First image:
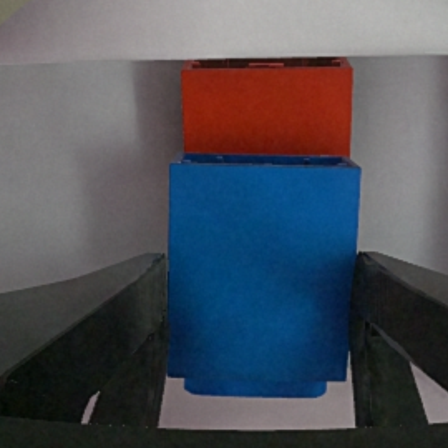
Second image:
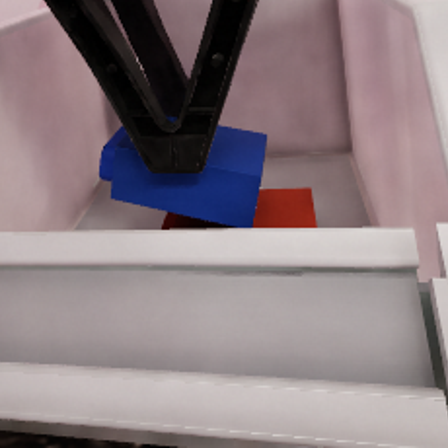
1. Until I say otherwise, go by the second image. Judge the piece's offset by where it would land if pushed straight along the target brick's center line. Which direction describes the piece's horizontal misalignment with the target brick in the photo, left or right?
Left

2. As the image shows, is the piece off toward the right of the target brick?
No

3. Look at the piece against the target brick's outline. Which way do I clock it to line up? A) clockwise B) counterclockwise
B

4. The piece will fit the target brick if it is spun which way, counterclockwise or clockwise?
counterclockwise

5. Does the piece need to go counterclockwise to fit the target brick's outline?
Yes

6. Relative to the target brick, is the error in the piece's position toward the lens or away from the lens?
Away from the lens

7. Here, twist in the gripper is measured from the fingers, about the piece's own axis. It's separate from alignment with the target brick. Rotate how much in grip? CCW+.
+2°

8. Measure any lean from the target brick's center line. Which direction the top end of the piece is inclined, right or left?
It is inclined to the right.

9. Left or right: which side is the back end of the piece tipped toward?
Right

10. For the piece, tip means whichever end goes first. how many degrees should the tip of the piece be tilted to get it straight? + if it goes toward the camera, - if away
+3°

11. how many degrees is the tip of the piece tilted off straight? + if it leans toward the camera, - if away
-3°
